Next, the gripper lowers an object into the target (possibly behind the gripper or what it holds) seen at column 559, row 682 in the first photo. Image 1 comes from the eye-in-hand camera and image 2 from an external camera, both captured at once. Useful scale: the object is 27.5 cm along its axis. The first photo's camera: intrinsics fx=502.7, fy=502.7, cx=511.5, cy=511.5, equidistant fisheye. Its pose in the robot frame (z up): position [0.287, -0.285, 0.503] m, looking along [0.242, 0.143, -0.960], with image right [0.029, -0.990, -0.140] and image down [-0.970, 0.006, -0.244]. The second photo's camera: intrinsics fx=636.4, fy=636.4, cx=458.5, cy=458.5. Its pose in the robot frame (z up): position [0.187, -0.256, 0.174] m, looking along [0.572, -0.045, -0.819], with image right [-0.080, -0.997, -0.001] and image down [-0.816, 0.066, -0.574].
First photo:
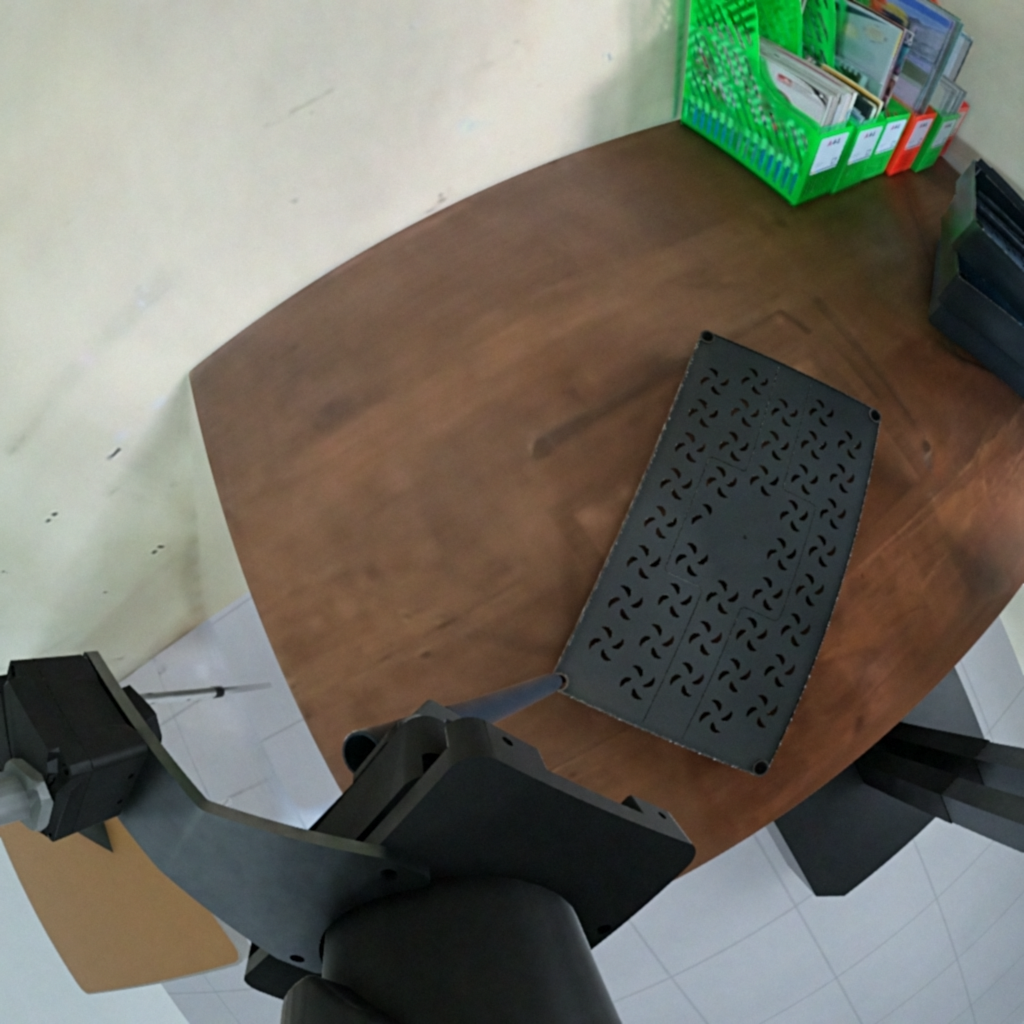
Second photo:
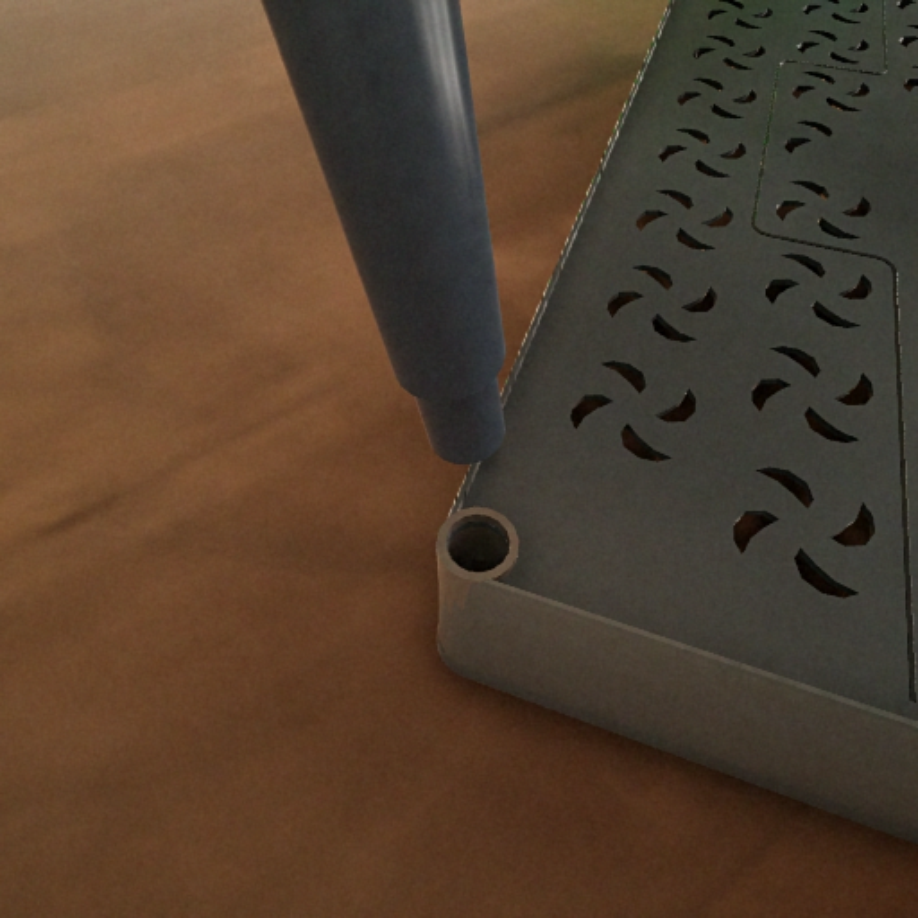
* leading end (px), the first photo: (554, 681)
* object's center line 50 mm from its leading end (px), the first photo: (540, 687)
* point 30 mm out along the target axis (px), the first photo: (557, 685)
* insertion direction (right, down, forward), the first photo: [0.14, 0.24, 0.96]
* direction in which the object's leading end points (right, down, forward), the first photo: [0.29, 0.23, 0.93]
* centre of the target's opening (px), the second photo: (477, 542)
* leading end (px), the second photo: (466, 432)
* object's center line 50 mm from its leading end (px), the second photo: (394, 133)
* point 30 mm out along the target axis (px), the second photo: (481, 456)
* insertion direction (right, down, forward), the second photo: [0.00, 0.57, 0.82]
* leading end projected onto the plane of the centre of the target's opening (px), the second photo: (465, 528)
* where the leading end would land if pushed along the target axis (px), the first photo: (556, 678)

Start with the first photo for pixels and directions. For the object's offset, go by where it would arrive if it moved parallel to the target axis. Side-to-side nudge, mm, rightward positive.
2.1 mm

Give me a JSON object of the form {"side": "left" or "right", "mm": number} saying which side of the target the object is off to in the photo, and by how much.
{"side": "left", "mm": 2.1}

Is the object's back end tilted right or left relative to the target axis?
left

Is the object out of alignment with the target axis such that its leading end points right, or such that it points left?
right

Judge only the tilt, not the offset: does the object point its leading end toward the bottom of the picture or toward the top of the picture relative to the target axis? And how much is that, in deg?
0°

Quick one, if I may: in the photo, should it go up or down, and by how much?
Down, 3.4 mm

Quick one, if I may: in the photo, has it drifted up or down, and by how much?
Up, 3.4 mm

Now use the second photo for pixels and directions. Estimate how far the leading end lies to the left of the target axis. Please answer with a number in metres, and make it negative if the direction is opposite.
0.0026

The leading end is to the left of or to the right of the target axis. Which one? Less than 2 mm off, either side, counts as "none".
left
